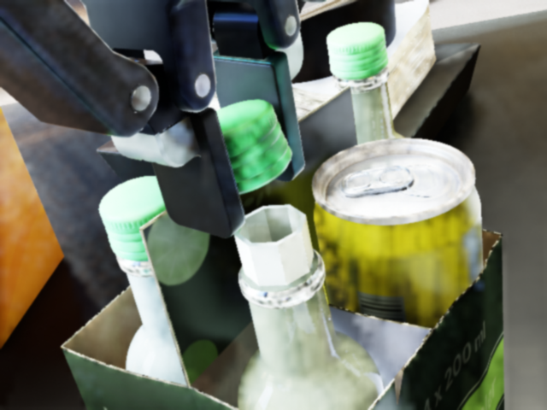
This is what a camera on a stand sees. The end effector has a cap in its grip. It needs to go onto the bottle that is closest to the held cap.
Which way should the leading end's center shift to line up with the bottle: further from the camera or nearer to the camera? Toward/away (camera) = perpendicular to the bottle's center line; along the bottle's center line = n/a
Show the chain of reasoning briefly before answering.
Leading end at [250, 174], bottle at [269, 224]
Gap along the axis ≈ 13.7 mm
Pushed straight on, it lands at [259, 215]
Its miss has a component of 11.2 px further from the camera
Scale that way ≈ 1.94 px/mm
Offset = 11.2 / 1.94 = 5.8 mm
Answer: nearer

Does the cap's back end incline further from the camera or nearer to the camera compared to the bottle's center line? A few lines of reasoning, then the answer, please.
Leading end at [250, 174]
10 mm back along its center line: [236, 142]
If it were straight, that would be at [242, 142]
The difference has a component of 2.2 px further from the camera
At about 1.68 px/mm, that's 2.2 / 1.68 = 1.3 mm
Its back end leans asin(1.3 / 10) = 7° that way, so its leading end points nearer to the camera
Answer: further

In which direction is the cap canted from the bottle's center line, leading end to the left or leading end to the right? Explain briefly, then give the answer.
Leading end at [250, 174]
10 mm back along its center line: [236, 142]
If it were straight, that would be at [242, 142]
The difference has a component of 5.8 px to the left
At about 3.73 px/mm, that's 5.8 / 3.73 = 1.6 mm
Its back end leans asin(1.6 / 10) = 9° that way, so its leading end points to the right
Answer: right
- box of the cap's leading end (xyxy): [207, 151, 293, 199]
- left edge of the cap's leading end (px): [207, 191]
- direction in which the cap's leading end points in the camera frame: [0.35, 0.84, 0.41]
